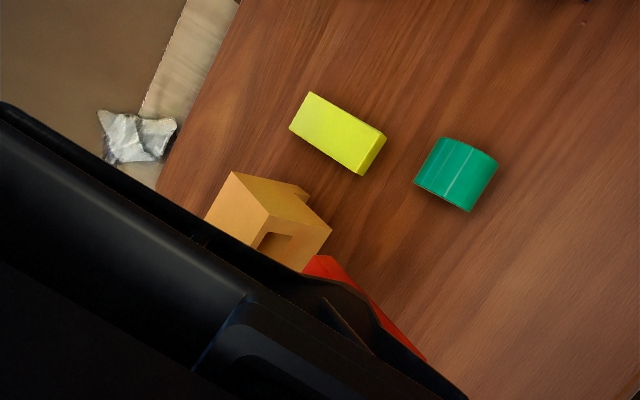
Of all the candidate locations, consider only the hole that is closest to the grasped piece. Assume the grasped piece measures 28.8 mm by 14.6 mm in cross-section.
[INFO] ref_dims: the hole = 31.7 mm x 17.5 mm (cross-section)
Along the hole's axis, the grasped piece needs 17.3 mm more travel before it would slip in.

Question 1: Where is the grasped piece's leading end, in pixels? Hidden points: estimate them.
(305, 276)
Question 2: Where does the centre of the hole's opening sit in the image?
(264, 259)
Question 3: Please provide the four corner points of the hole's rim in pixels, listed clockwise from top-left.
(267, 231), (293, 236), (261, 284), (234, 284)
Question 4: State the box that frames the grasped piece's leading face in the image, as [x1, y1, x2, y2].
[280, 253, 330, 299]
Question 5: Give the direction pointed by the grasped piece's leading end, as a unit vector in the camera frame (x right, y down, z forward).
[-0.60, -0.58, 0.55]
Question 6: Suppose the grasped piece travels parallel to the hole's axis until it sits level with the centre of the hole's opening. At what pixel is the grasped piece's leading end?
(287, 253)
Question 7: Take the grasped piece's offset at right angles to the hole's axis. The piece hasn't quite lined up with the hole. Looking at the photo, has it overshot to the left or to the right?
It has overshot to the right.
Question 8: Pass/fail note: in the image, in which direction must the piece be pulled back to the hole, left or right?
Left
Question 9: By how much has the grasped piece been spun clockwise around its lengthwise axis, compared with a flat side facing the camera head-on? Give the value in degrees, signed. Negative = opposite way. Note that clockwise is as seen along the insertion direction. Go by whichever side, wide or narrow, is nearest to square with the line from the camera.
-29
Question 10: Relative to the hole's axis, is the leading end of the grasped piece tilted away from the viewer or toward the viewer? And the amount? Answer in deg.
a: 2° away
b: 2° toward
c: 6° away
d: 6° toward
d
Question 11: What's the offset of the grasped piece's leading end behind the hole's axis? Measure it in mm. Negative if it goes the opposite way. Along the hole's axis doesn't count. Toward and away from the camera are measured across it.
8.3
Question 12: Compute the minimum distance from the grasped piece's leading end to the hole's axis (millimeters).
13.4 mm
